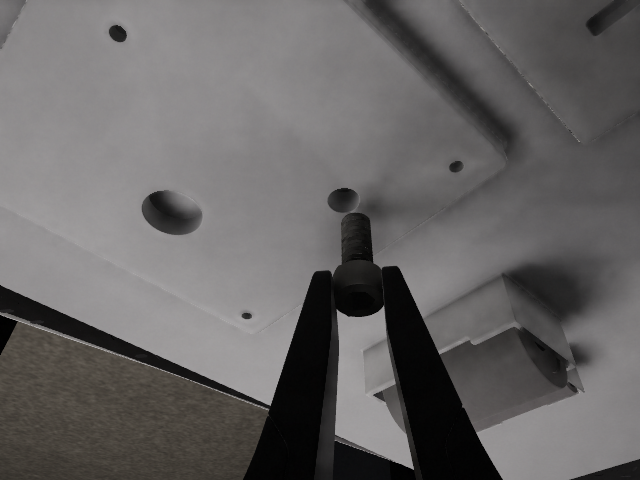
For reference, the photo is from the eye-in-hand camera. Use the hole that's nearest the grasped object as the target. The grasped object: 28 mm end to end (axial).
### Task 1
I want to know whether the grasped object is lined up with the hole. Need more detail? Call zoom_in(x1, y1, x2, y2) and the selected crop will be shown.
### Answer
zoom_in(280, 170, 430, 320)
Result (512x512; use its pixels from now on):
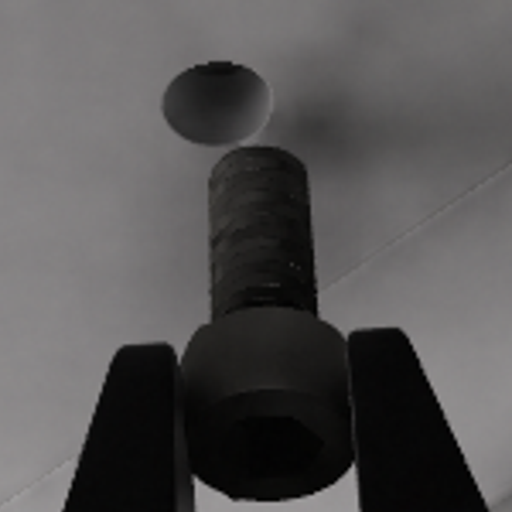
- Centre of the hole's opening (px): [217, 105]
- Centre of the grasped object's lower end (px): [258, 178]
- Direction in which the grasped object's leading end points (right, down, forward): [0.02, -0.70, 0.72]
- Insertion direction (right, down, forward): [0.02, -0.71, 0.71]
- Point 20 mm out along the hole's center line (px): [222, 280]
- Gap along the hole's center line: 5 mm
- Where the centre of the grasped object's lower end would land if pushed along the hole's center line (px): [255, 133]
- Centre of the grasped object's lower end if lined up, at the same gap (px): [219, 150]
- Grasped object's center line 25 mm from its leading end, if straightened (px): [269, 415]

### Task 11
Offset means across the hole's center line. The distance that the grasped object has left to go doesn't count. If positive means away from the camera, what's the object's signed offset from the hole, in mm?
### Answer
+3 mm

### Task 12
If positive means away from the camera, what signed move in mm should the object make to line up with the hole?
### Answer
-3 mm
